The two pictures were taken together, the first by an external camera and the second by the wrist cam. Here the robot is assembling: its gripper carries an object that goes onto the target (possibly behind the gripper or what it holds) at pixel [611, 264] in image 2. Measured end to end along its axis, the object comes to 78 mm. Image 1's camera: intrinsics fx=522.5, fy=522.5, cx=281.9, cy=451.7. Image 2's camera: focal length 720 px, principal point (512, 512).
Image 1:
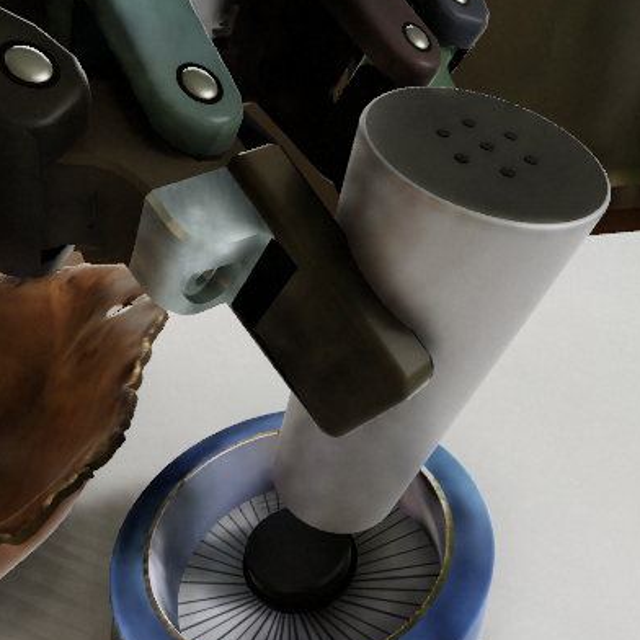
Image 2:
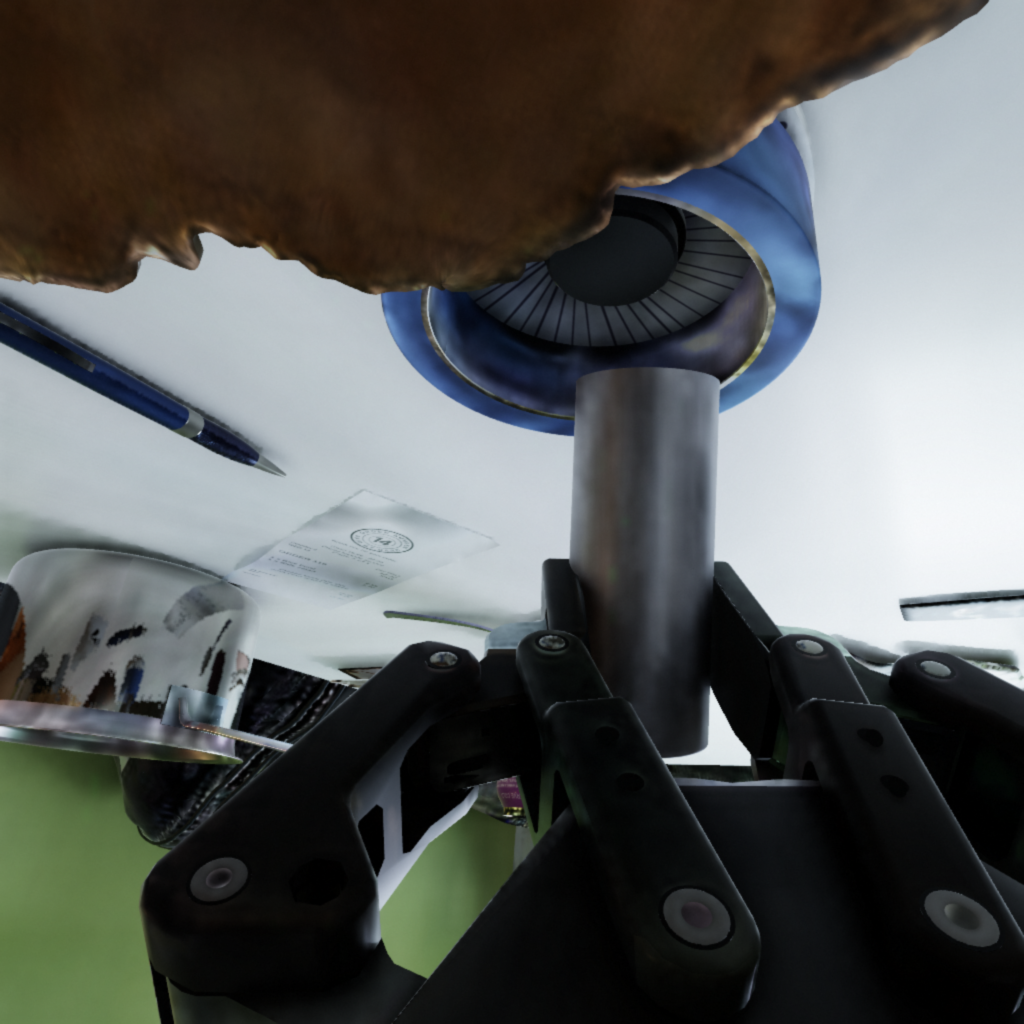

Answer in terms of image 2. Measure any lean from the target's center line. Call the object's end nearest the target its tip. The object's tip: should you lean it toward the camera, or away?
away
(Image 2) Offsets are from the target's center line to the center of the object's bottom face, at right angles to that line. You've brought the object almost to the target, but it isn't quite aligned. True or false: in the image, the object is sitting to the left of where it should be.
False
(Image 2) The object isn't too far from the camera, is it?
Yes, it is.
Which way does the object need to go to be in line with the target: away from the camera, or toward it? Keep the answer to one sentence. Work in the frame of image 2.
It needs to go toward the camera.
